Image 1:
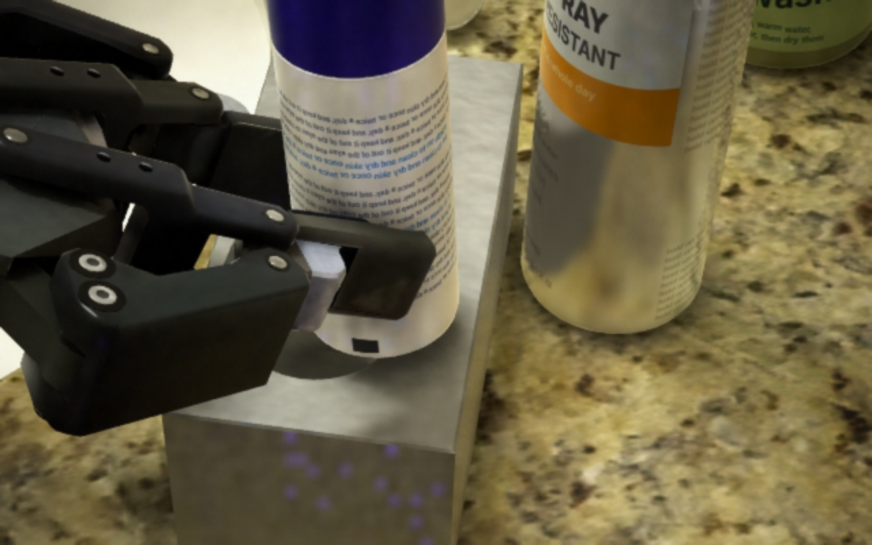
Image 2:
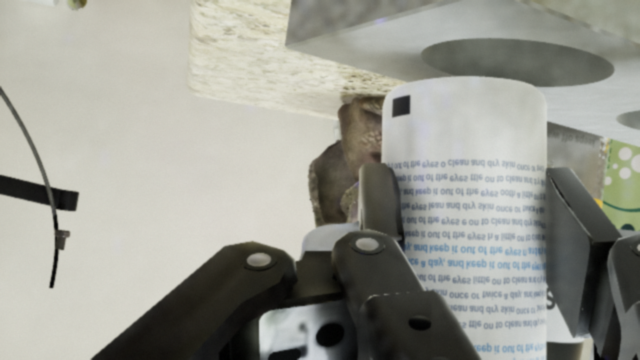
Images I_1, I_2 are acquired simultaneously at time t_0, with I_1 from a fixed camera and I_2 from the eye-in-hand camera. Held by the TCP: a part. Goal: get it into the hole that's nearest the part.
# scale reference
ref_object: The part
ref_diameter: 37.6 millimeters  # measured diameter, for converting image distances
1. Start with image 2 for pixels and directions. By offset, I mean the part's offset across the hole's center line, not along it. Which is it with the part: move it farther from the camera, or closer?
Move it closer to the camera, 12 mm.

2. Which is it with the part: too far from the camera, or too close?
Too far from the camera, 12 mm.

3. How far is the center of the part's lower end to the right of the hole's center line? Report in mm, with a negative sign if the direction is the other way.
-10

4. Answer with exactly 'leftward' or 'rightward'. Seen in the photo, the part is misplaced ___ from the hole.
leftward

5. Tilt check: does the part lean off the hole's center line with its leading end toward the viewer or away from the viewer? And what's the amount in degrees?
0 degrees

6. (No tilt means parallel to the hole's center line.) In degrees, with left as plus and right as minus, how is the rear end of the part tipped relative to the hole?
-7°
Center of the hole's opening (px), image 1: [316, 315]
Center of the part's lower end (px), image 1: [382, 310]
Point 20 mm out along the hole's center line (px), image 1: [315, 259]
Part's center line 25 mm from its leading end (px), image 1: [375, 232]
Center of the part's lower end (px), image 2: [463, 90]
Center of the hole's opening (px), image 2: [514, 65]
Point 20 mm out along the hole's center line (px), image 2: [502, 156]
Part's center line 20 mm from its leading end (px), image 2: [462, 175]
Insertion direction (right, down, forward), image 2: [0.14, -0.99, 0.06]
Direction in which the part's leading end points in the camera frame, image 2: [0.03, -1.00, 0.08]
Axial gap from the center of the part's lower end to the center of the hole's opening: 4 mm
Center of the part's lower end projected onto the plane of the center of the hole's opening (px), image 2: [465, 73]
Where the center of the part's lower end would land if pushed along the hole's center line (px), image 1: [382, 322]

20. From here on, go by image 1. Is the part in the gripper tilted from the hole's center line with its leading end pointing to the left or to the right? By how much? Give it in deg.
4 degrees right
